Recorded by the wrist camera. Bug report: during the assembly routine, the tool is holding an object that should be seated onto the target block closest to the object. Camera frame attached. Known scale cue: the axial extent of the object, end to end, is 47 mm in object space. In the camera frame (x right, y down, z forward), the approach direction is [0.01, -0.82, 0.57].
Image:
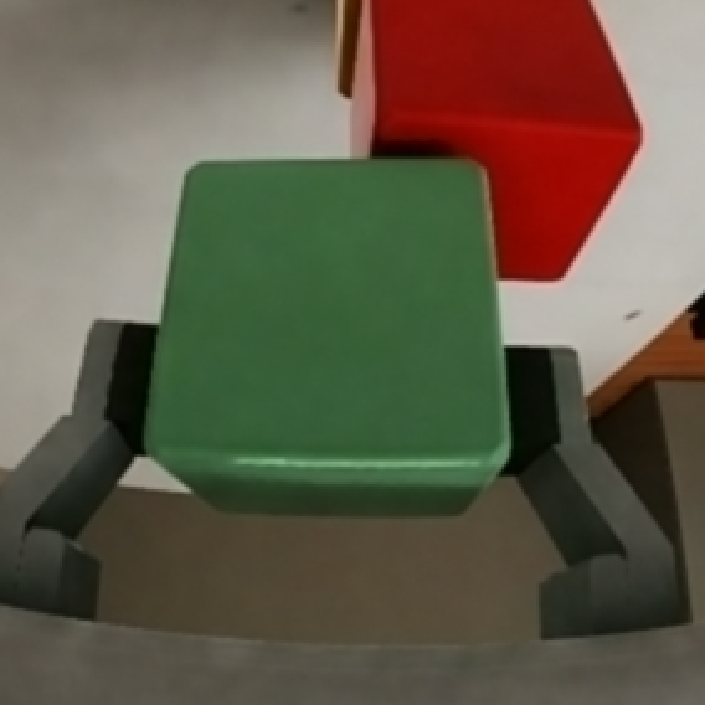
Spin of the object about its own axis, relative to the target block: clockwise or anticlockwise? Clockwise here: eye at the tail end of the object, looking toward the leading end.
anticlockwise

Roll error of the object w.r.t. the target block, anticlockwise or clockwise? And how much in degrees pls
6 degrees anticlockwise

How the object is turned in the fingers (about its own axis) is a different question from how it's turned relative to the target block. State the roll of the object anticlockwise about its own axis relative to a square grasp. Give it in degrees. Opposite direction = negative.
7

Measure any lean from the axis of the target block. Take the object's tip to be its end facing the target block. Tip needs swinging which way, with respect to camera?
Away from the camera.

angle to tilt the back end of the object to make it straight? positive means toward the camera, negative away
+4°

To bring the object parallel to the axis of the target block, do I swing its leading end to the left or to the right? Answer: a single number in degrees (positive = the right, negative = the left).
-2

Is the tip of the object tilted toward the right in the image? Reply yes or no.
yes
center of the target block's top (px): (487, 214)
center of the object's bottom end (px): (339, 234)
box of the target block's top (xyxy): [350, 113, 651, 286]
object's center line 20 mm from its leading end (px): (337, 335)
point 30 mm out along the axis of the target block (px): (507, 364)
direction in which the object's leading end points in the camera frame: [0.03, -0.86, 0.51]
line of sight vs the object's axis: 58 degrees
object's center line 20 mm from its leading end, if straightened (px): (339, 332)
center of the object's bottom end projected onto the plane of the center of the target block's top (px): (339, 224)
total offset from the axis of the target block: 27.2 mm
